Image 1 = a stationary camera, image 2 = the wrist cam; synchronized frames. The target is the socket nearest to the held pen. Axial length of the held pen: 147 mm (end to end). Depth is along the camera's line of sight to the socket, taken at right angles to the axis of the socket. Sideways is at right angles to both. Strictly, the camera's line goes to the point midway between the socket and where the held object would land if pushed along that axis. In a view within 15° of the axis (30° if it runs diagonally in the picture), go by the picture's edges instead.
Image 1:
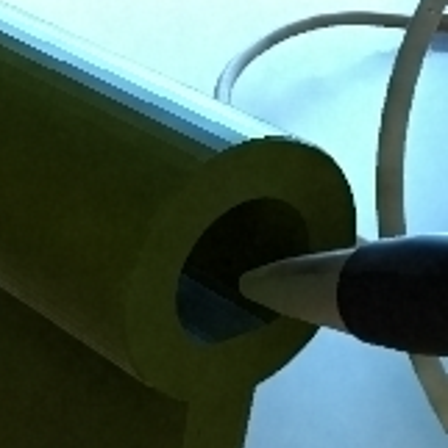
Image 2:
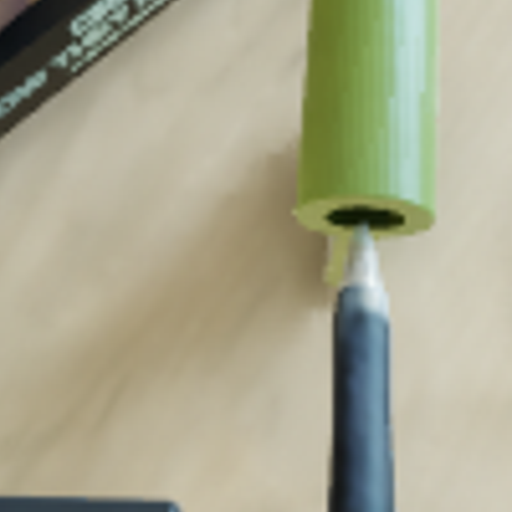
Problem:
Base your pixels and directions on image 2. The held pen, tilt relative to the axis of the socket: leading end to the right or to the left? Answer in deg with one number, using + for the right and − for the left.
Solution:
-1
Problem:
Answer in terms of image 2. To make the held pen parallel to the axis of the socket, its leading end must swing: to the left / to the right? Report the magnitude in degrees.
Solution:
1 degree right
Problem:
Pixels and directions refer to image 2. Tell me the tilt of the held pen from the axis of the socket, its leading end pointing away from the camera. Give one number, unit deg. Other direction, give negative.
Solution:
+21
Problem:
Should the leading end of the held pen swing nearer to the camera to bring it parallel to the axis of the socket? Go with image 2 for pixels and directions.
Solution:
yes
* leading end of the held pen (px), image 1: (250, 284)
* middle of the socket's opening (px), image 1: (243, 274)
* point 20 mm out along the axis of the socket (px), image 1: (403, 364)
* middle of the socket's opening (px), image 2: (365, 219)
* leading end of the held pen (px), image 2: (361, 227)
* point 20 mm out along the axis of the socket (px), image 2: (360, 323)
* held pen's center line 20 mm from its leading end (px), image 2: (359, 317)
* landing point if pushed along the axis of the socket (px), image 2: (361, 219)
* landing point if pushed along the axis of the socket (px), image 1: (237, 277)
